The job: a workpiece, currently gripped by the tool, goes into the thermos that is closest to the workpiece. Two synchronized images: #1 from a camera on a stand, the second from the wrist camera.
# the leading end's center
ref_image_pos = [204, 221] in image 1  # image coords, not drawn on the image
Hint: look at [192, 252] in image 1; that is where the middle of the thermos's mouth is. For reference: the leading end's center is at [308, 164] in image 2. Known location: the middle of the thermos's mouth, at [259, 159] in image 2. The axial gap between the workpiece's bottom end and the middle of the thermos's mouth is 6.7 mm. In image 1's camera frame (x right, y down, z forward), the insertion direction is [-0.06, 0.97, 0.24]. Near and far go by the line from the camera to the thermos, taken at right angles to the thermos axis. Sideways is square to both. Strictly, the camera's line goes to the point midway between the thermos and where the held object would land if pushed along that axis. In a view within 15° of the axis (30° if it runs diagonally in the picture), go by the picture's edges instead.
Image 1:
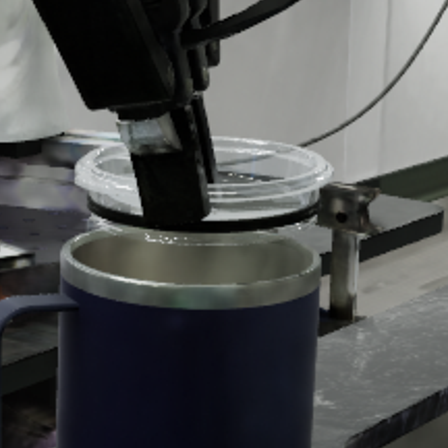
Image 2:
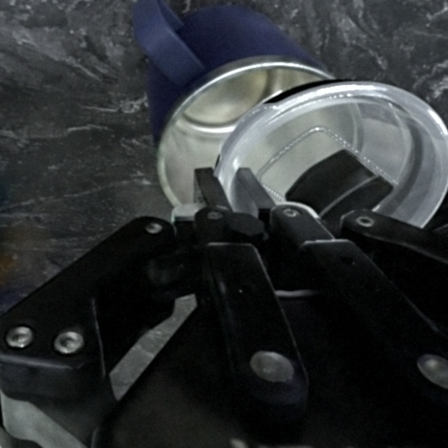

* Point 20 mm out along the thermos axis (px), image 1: [194, 195]
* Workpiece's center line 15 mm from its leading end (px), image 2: [323, 185]
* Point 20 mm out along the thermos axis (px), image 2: [274, 187]
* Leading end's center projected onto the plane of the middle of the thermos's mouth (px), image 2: [302, 155]
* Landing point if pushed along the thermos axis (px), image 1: [203, 239]
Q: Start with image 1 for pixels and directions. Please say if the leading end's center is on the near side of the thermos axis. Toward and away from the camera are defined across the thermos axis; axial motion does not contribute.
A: No
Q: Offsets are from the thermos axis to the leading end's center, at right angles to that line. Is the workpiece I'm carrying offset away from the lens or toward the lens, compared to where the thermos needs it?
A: It's offset away from the lens.
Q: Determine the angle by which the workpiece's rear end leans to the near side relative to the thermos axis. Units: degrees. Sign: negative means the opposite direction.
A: 0
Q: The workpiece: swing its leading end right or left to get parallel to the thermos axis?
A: Left
